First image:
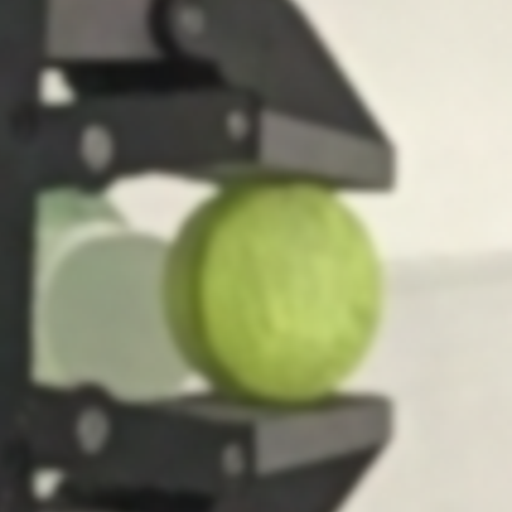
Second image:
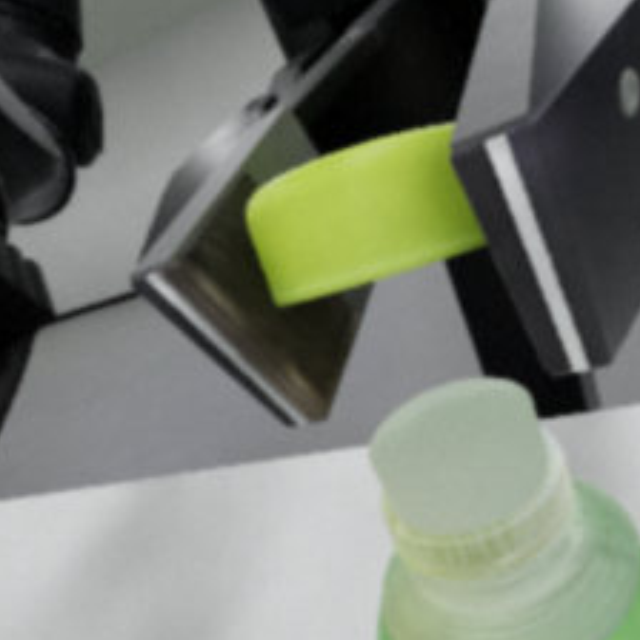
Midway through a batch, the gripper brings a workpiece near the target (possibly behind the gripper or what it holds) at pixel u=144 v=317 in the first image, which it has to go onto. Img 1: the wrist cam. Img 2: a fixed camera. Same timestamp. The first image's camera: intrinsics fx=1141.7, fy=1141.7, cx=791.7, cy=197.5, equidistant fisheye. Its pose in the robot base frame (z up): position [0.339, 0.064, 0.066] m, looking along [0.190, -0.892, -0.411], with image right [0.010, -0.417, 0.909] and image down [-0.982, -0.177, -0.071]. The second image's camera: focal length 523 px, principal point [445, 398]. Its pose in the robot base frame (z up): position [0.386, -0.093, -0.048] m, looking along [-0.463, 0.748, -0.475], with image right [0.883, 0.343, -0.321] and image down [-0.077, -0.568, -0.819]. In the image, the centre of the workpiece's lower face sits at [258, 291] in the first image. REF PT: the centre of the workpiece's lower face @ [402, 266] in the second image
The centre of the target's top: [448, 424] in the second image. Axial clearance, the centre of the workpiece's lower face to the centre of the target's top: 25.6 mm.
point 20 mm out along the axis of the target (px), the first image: [218, 317]
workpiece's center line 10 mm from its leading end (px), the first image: [291, 291]
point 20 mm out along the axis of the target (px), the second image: [400, 304]
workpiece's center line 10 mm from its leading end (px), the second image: [375, 181]
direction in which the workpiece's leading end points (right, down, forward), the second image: [0.28, 0.92, 0.29]
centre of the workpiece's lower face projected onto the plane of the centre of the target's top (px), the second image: [466, 434]
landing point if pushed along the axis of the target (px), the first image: [160, 293]
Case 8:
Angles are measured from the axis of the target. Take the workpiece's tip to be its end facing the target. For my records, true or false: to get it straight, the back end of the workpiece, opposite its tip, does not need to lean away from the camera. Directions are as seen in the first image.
False
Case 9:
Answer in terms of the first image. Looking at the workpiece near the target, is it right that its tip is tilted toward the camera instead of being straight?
No
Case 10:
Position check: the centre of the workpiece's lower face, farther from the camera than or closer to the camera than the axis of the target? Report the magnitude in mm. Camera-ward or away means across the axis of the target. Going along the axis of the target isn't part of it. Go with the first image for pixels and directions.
farther, 3.1 mm
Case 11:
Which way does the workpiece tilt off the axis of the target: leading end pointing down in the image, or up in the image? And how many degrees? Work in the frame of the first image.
up, 1°
